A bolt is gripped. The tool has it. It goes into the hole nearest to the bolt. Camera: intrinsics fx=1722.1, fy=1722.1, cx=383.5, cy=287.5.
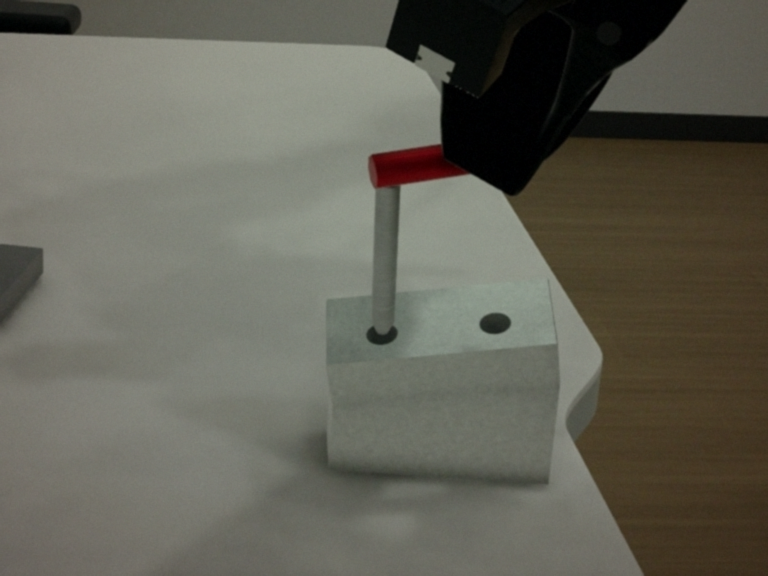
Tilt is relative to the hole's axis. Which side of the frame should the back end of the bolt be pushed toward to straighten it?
Left
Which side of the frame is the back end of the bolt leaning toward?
Right
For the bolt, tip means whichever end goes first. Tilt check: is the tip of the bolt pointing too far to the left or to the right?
left
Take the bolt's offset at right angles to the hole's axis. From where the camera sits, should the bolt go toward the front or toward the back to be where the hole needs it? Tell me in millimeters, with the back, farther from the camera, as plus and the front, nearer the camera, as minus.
+5.2 mm
